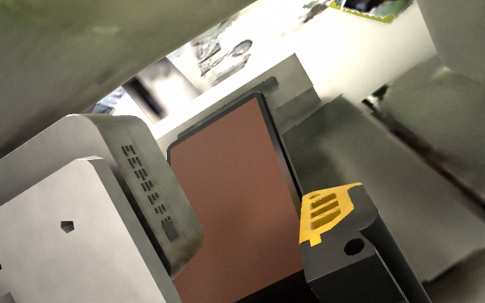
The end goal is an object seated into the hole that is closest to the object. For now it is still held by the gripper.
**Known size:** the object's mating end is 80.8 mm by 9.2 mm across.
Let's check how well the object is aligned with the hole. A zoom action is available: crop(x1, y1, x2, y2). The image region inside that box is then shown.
crop(100, 0, 400, 300)
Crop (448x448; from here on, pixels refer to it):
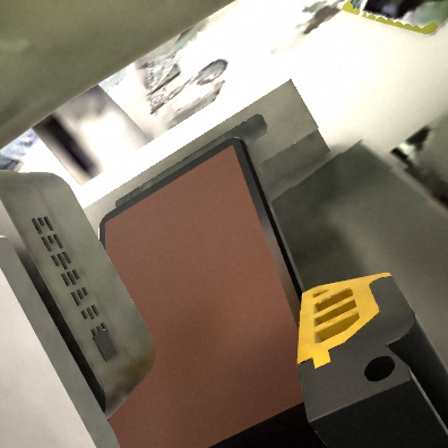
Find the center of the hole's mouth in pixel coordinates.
(190, 167)
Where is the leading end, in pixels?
(170, 181)
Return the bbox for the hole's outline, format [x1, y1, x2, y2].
[112, 111, 271, 219]
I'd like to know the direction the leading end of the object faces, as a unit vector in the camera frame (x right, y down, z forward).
[-0.16, -0.62, 0.77]
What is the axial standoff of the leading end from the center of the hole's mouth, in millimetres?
1 mm
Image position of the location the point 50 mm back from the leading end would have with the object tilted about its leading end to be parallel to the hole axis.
(169, 232)
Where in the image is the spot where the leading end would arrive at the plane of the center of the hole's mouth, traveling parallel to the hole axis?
(170, 180)
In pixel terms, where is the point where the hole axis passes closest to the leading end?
(190, 168)
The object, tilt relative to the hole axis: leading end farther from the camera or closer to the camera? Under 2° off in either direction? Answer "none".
closer
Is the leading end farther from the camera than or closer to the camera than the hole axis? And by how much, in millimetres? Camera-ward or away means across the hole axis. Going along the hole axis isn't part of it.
farther, 7 mm
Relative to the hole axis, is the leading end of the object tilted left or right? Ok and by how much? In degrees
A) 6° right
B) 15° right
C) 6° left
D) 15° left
C
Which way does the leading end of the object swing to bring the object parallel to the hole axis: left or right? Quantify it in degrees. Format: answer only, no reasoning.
right, 6°
